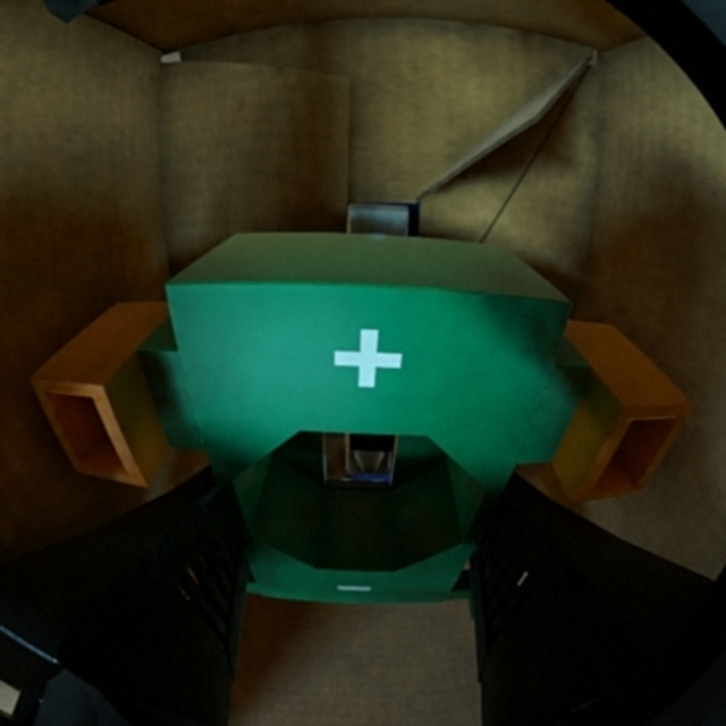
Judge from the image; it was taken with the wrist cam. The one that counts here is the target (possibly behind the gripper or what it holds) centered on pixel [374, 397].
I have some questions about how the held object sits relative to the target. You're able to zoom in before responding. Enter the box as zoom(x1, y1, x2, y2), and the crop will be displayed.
zoom(140, 150, 580, 590)
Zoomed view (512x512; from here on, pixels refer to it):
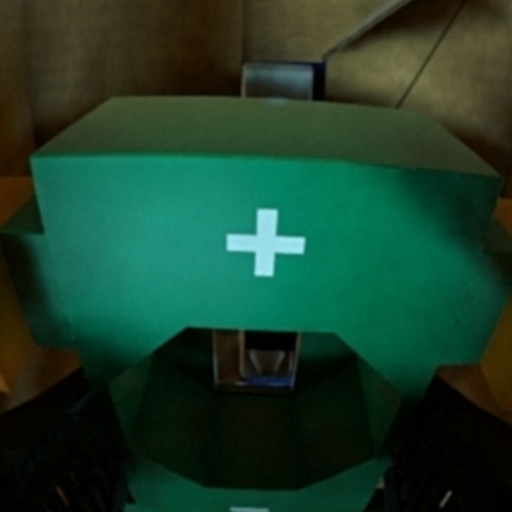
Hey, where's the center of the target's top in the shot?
[273, 287]
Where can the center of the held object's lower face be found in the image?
[257, 316]
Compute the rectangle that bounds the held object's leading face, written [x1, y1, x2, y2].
[111, 97, 423, 435]
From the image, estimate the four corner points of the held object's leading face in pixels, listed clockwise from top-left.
[111, 97], [423, 112], [342, 435], [159, 428]
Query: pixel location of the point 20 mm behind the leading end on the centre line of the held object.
[255, 381]
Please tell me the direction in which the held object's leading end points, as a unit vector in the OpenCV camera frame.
[0.01, -0.53, 0.85]
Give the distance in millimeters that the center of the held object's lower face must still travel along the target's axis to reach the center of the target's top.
7 mm
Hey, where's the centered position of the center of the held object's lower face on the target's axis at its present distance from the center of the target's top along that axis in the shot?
[274, 304]
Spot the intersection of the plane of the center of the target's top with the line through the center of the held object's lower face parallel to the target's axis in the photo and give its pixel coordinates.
[257, 298]
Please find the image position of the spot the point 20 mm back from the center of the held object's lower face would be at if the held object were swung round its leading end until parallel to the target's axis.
[256, 375]
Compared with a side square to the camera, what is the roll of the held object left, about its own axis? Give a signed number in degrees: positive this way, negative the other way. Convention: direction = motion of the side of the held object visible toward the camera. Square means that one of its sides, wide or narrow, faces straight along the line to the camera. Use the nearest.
-1.1
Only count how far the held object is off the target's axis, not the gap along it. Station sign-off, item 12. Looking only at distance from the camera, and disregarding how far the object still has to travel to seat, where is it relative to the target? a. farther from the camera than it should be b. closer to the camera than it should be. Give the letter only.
a
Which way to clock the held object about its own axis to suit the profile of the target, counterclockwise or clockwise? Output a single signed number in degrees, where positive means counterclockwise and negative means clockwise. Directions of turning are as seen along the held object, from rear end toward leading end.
0.8
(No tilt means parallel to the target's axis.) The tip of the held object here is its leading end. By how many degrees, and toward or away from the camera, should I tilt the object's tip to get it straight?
4.5 degrees, away from the camera.
